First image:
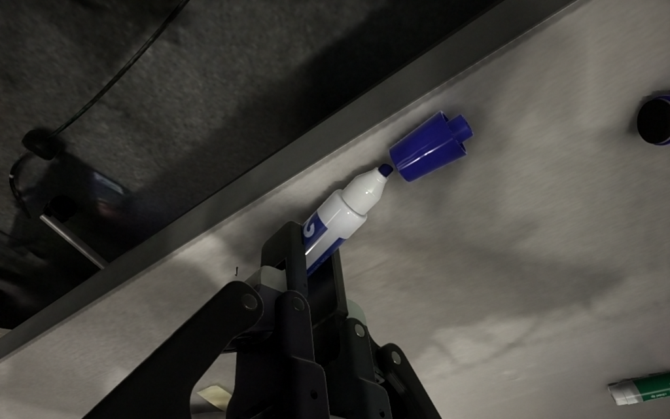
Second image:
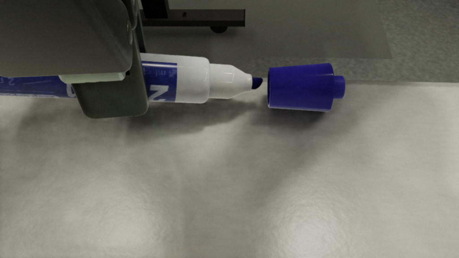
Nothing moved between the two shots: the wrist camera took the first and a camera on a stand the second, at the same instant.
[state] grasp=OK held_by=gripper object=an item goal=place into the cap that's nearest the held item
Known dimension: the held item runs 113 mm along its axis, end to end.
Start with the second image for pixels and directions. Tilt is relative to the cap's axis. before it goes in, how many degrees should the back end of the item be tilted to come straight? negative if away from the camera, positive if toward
-15°
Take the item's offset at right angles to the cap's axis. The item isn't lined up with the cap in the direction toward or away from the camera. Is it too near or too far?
Too far
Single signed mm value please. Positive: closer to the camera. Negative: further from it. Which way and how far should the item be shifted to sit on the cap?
1
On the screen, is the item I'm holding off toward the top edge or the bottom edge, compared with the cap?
top
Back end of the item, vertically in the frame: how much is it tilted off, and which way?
3°, up
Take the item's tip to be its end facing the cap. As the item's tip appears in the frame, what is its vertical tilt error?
Tip tilted down
